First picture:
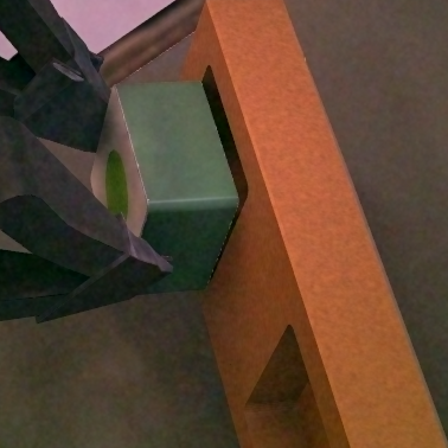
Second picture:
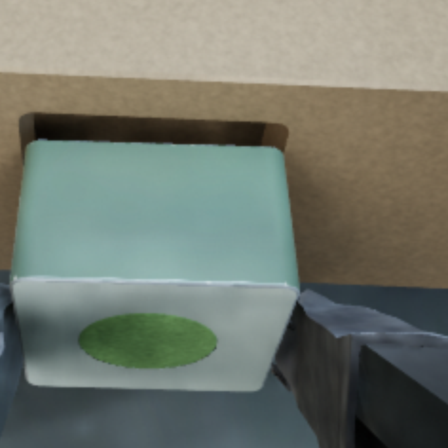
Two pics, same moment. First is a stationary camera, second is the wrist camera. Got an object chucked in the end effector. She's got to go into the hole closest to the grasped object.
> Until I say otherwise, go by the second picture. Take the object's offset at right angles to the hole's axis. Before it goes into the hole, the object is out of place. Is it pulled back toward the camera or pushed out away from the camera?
Pushed out

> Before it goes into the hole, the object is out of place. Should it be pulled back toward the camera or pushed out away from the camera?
Pulled back
